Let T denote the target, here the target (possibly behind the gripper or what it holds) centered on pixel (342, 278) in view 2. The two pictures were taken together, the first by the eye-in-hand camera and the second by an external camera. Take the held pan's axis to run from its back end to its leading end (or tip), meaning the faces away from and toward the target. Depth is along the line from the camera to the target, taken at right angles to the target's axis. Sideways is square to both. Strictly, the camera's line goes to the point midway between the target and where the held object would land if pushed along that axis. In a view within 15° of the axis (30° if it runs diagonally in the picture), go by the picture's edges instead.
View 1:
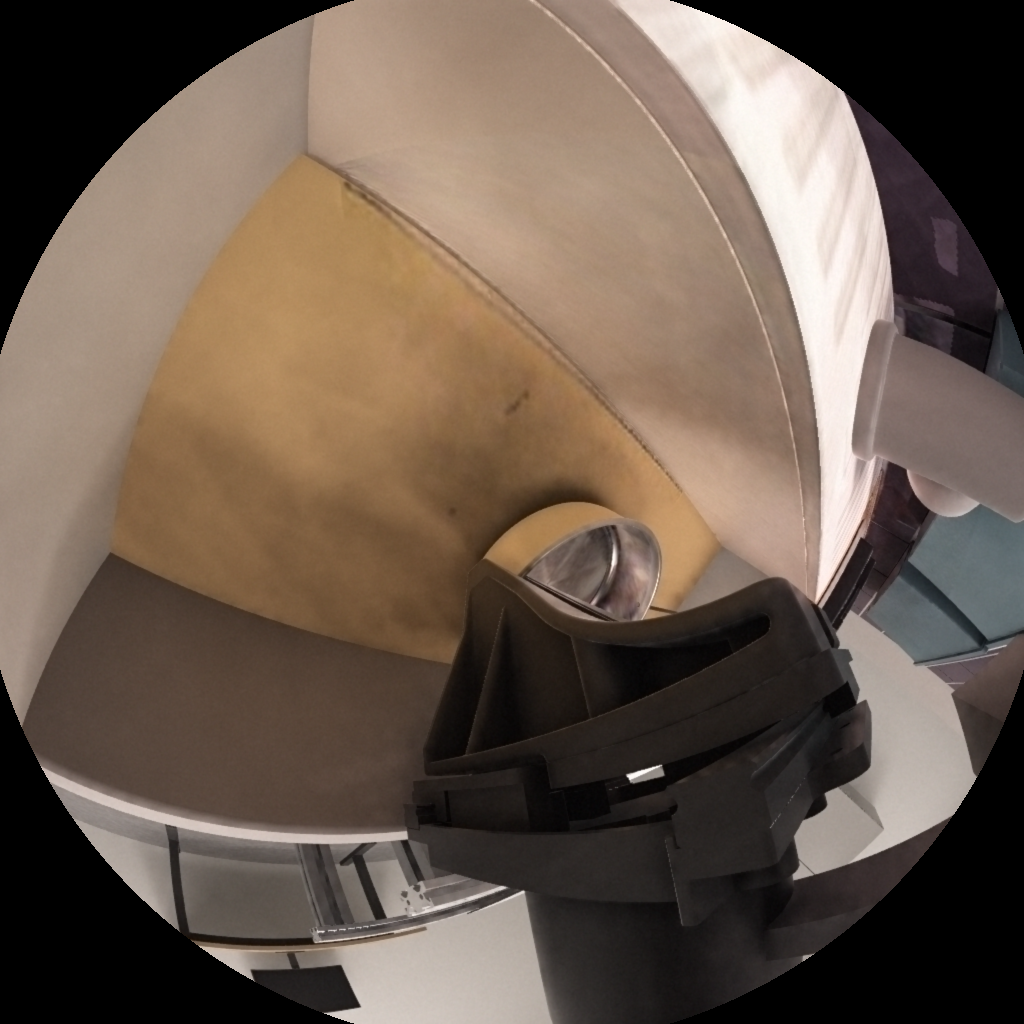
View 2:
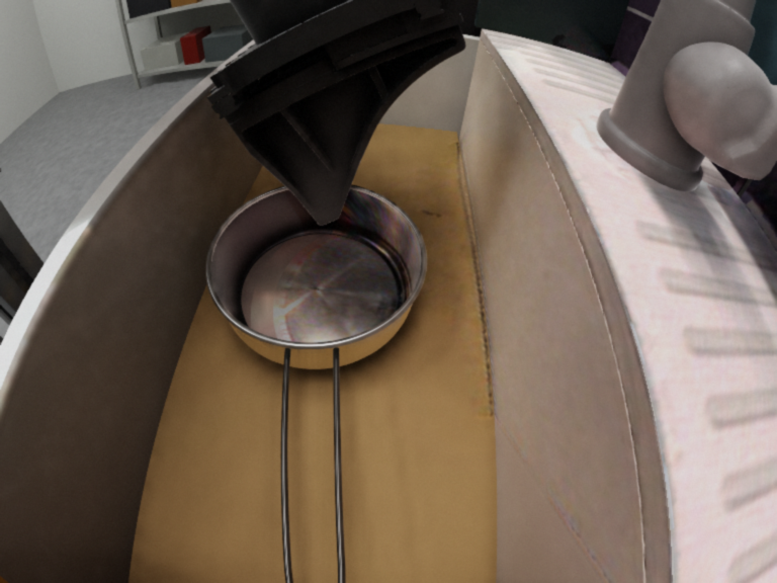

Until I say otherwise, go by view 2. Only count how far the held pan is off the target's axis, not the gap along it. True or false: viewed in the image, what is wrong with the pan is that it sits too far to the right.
False
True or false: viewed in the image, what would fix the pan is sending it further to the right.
True
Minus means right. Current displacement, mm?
12.7 mm
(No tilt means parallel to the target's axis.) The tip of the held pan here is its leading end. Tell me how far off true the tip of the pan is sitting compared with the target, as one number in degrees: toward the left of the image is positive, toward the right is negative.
2°
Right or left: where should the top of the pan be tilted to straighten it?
left
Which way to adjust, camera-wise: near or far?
Far.
